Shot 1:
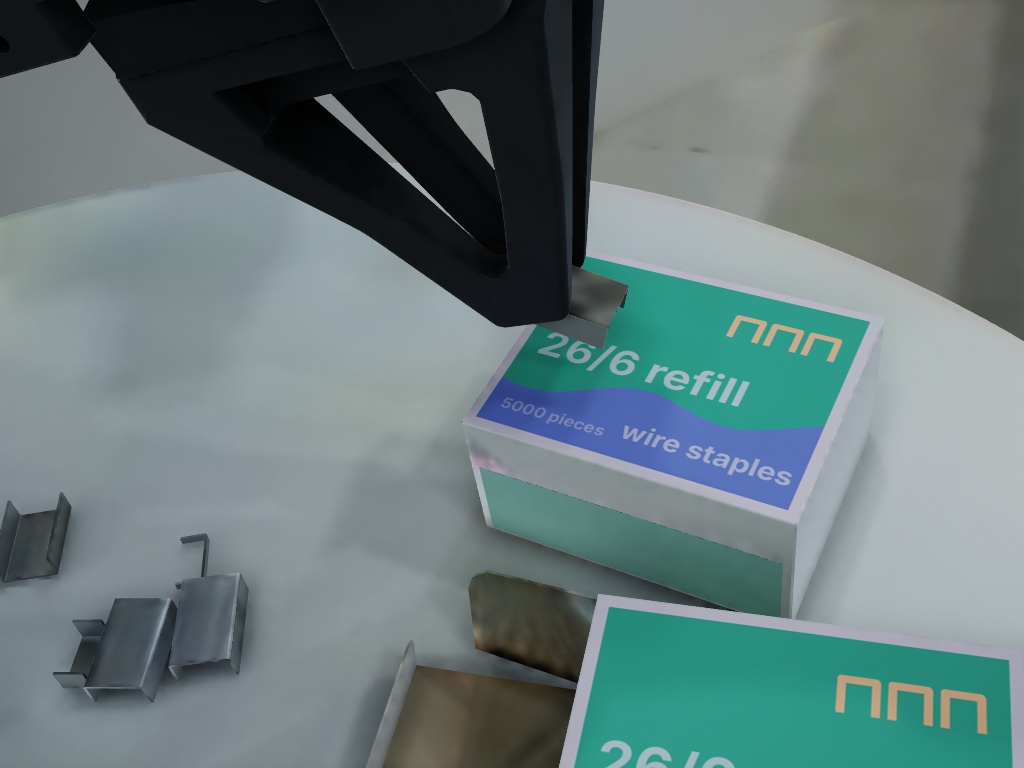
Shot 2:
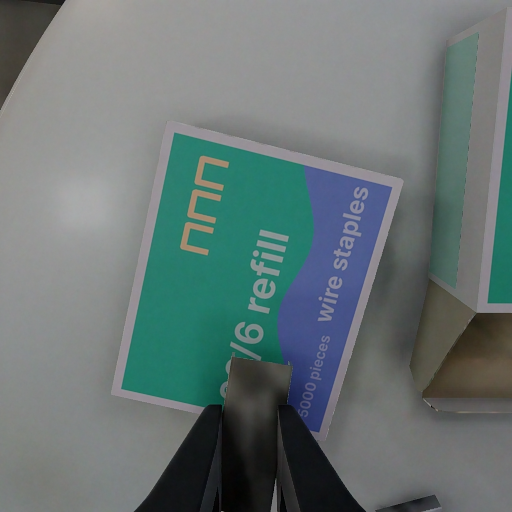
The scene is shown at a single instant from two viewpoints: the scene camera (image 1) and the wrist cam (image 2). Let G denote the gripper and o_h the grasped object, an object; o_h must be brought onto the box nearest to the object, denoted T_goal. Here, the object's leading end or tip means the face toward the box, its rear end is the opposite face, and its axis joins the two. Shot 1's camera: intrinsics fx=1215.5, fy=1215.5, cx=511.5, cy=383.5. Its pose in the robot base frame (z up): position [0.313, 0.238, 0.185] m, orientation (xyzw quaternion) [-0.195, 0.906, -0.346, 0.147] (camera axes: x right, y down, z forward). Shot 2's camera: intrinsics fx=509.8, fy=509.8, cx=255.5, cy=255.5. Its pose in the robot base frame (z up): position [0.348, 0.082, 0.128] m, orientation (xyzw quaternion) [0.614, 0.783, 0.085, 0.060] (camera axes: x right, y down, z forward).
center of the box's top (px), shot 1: (674, 368)
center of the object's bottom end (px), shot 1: (538, 300)
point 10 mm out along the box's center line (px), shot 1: (672, 331)
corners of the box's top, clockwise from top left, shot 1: (578, 246), (886, 316), (797, 525), (458, 421)
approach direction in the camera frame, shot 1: [0.13, 0.68, 0.72]
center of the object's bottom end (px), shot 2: (250, 428)
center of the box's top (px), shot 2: (251, 292)
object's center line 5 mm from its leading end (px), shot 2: (250, 435)
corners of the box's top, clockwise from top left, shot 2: (165, 118), (406, 178), (325, 443), (109, 396)
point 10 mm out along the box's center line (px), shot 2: (251, 305)
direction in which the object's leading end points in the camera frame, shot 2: [-0.01, 0.04, 1.00]
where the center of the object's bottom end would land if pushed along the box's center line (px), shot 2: (250, 392)
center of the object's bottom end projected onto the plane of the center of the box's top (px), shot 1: (548, 358)
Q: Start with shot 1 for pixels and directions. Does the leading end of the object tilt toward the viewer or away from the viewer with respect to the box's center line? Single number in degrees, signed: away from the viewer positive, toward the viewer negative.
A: 3
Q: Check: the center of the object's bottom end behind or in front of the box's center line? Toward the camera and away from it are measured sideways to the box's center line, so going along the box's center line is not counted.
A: behind
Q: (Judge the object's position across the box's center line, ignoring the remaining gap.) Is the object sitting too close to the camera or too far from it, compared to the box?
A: Too far
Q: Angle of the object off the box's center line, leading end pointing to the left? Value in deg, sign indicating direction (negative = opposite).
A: 14
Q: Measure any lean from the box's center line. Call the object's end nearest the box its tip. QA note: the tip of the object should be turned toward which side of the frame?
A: Right
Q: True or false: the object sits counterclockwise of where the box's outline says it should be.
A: True.
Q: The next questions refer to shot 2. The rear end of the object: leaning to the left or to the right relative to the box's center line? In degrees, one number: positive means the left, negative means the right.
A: 0
